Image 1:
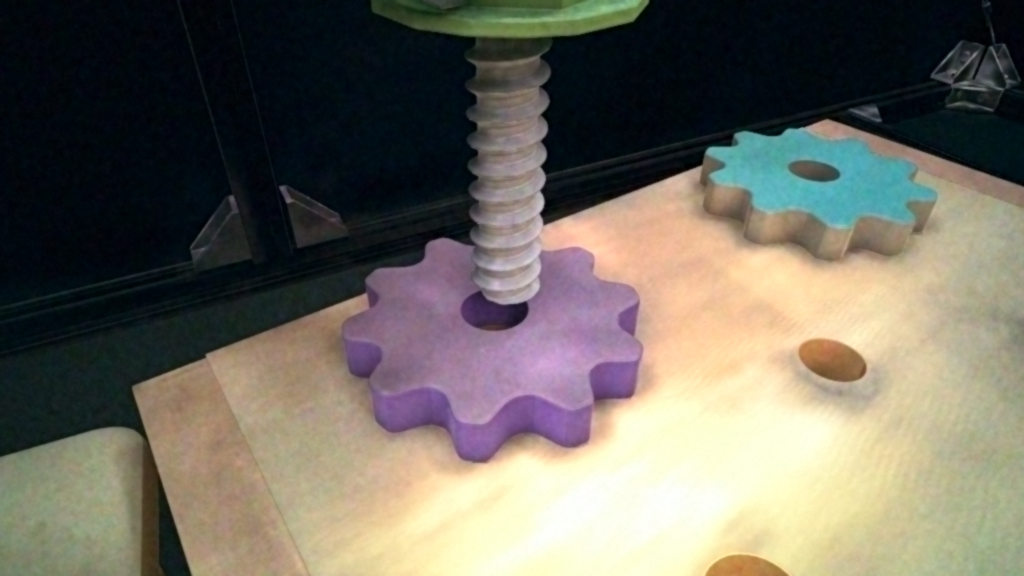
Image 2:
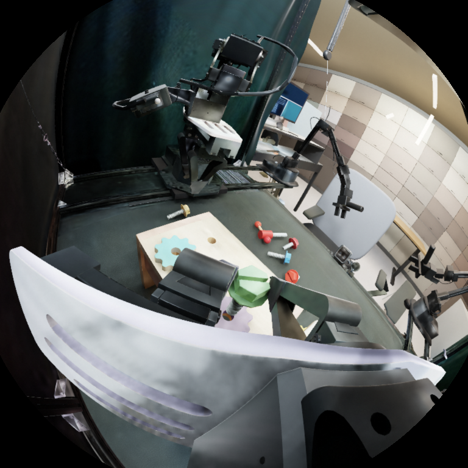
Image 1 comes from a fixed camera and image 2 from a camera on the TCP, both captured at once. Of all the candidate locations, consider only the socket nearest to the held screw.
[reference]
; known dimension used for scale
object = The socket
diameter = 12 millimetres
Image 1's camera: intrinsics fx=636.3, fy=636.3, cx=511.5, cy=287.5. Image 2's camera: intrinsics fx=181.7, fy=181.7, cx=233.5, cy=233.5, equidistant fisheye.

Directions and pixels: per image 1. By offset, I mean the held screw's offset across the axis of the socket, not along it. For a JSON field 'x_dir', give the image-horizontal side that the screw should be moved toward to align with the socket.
left

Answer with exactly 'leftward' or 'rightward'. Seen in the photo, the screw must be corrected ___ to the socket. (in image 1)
leftward

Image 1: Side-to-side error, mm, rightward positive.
2.5 mm

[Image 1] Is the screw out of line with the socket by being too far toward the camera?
Yes

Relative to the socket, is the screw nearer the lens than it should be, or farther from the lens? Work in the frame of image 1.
Nearer

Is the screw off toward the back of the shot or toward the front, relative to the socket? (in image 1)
Toward the front
